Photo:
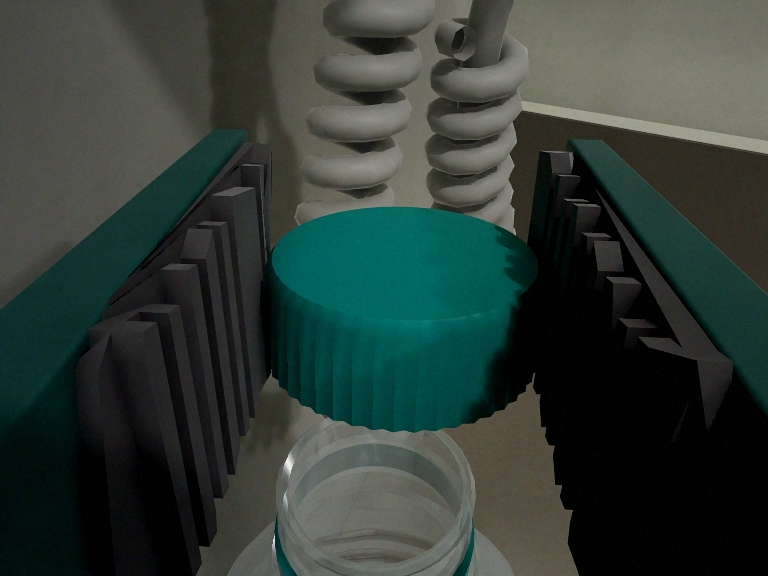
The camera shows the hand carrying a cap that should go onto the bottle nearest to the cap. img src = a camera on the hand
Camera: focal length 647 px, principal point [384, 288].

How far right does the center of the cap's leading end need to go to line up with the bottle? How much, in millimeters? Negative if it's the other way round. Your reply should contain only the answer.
-2.4
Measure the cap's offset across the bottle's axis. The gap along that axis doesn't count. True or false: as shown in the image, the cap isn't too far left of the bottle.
True
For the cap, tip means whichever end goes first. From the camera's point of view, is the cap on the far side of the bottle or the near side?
The far side
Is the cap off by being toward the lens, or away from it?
Away from the lens, 2.6 mm.
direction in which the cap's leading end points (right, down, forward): [-0.02, 0.88, 0.47]
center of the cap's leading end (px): [400, 344]
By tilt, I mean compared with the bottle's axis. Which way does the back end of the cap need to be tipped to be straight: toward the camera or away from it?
The back end needs to be tipped toward the camera.
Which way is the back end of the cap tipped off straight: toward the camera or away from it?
The back end is tipped away from the camera.
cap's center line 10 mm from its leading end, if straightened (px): [404, 278]
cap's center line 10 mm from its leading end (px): [403, 269]
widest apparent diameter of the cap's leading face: 270 px
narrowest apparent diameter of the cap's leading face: 149 px
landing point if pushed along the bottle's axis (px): [393, 464]
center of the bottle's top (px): [376, 479]
